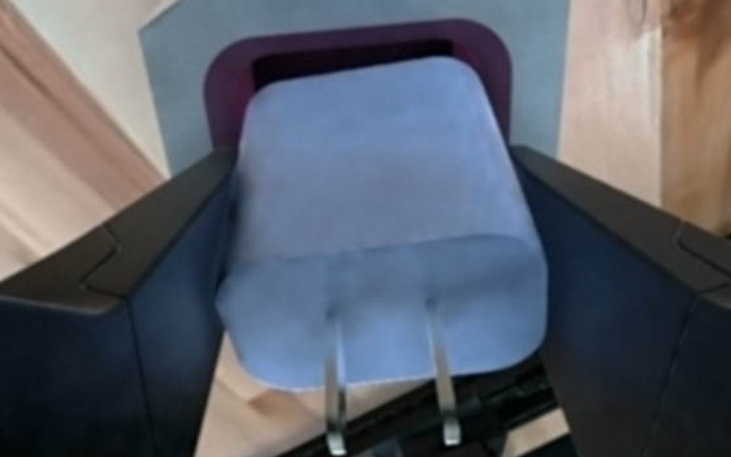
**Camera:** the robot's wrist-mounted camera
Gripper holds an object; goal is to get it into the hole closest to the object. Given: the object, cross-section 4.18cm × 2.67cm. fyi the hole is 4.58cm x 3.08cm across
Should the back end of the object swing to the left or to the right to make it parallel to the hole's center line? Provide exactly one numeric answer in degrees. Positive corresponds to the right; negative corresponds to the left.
2

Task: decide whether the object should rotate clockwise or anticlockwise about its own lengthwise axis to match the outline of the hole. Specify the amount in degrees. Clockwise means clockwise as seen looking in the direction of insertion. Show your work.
Across its leading end, its midline runs from [254, 149] to [483, 115]
Matched to the hole, that would run from [252, 141] to [483, 124]
So it's rolled about 5° anticlockwise
Answer: clockwise, 5°

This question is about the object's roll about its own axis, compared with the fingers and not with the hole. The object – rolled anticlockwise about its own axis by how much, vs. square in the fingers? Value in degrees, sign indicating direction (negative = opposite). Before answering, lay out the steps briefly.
Across its leading end, its midline runs from [254, 149] to [483, 115]
Square in the fingers, that would run from [250, 133] to [482, 132]
So it's rolled about 10° anticlockwise
Answer: 10

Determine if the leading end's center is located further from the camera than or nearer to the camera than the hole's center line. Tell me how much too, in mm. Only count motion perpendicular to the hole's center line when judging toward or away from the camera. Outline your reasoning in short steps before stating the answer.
Leading end at [366, 132], hole at [359, 125]
Gap along the axis ≈ 3.7 mm
Pushed straight in, it lands at [364, 124]
Its miss has a component of 0.5 px nearer to the camera
Scale that way ≈ 4.88 px/mm
Offset = 0.5 / 4.88 = 0.1 mm
Answer: nearer, 0.1 mm

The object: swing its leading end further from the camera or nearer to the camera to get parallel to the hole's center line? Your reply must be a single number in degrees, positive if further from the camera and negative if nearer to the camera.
9

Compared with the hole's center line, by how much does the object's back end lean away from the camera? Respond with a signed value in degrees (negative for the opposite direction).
9

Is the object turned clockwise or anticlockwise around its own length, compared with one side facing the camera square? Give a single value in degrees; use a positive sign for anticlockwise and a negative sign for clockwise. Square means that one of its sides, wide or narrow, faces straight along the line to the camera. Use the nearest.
4
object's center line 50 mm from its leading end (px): [387, 368]
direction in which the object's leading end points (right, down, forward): [0.01, -0.60, 0.80]
